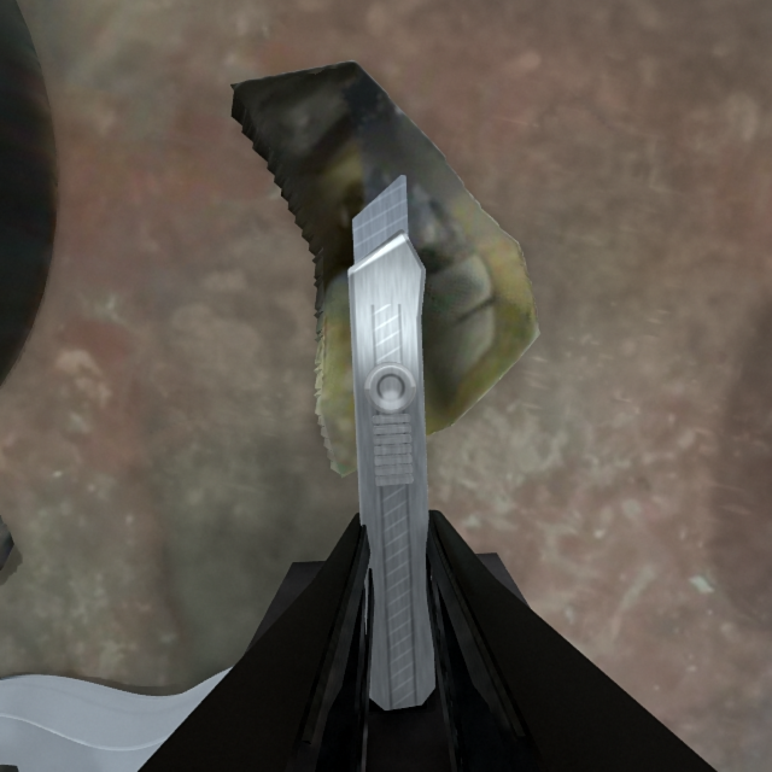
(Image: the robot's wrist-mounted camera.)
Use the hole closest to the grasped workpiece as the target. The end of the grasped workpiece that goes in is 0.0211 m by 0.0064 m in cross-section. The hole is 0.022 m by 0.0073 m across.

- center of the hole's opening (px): (393, 696)
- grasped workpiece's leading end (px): (402, 698)
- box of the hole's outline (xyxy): [358, 683, 428, 711]
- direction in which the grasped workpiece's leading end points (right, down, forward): [0.04, 1.00, 0.04]
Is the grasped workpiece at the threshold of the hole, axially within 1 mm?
yes
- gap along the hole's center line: 0.6 mm
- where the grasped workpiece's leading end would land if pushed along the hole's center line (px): (402, 700)
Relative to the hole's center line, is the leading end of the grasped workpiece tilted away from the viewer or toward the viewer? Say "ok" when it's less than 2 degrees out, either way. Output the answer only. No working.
ok
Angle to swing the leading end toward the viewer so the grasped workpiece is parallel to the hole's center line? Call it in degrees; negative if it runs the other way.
0.9
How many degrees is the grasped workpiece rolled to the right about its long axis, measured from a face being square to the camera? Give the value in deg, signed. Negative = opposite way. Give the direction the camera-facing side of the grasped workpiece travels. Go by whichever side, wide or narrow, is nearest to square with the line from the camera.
6.2
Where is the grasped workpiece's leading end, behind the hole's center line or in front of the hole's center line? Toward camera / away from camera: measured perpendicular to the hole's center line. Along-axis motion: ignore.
in front
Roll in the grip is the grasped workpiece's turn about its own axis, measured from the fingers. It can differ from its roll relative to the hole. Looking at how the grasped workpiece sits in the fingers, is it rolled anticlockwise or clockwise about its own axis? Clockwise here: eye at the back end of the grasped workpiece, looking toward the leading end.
anticlockwise
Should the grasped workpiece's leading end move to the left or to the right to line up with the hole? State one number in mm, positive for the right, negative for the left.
-2.9
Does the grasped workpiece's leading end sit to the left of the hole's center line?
no
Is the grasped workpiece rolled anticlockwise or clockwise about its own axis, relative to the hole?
anticlockwise
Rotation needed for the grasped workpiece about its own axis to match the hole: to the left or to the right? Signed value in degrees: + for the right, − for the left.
-6.2
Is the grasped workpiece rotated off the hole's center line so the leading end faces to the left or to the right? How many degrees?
1.1 degrees left
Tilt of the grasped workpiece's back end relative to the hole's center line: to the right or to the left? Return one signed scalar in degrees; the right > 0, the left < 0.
1.1
